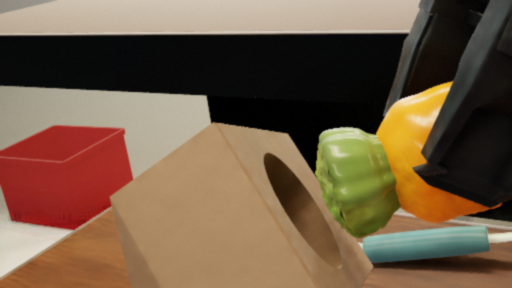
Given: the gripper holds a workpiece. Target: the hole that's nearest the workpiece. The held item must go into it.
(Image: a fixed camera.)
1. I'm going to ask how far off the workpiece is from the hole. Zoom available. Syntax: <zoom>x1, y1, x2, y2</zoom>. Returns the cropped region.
<zoom>190, 18, 460, 288</zoom>
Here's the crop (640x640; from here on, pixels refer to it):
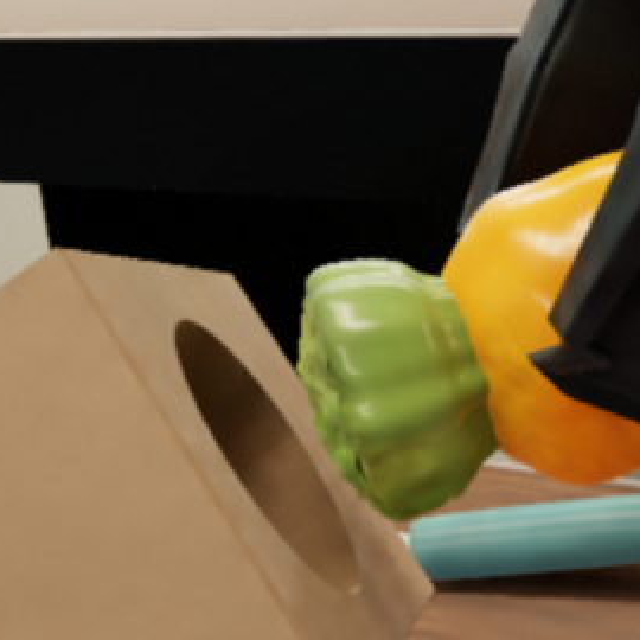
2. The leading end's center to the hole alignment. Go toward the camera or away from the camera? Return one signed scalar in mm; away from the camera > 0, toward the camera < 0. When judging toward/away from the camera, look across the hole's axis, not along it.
-4.1
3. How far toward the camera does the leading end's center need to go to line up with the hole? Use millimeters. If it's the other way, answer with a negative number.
+4.1
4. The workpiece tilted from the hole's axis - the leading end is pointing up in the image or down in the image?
Up
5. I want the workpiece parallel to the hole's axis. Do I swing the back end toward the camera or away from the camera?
Toward
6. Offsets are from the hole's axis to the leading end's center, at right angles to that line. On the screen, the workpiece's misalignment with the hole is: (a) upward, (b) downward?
(a) upward
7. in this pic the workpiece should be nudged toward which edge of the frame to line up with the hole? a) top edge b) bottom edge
b
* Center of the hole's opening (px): (269, 453)
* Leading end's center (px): (307, 405)
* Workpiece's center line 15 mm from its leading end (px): (428, 373)
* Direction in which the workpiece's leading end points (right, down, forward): [-0.96, 0.27, 0.11]
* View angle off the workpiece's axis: 88.4°
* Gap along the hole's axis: 6.2 mm
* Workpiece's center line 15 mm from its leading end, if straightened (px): (411, 338)
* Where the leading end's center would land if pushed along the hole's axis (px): (265, 433)
